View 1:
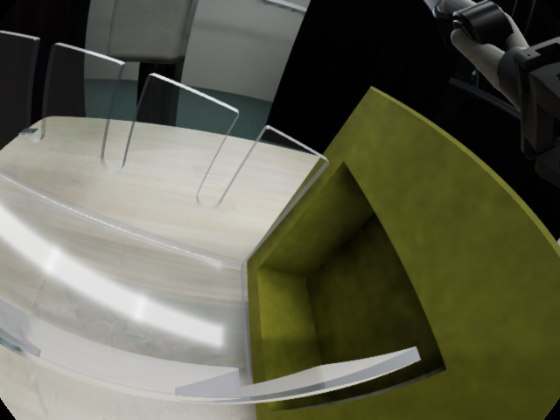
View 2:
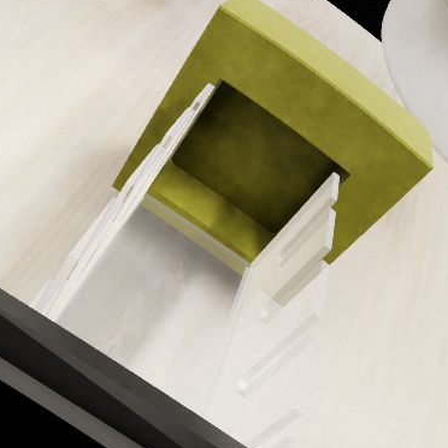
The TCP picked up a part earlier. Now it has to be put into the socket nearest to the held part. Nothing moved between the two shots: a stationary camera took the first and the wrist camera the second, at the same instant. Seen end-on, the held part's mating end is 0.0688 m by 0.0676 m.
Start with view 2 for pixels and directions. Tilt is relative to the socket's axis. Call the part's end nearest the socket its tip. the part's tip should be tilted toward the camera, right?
yes
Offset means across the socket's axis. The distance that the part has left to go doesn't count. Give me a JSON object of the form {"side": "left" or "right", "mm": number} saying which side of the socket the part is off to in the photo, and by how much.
{"side": "left", "mm": 3.3}
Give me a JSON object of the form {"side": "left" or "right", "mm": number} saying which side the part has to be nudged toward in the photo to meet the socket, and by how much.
{"side": "right", "mm": 3.3}
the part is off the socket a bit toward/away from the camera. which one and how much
away, 1.3 mm
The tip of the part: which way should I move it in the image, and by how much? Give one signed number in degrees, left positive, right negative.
-2°
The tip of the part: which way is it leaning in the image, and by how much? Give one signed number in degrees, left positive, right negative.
2°
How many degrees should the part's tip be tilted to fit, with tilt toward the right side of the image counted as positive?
2°
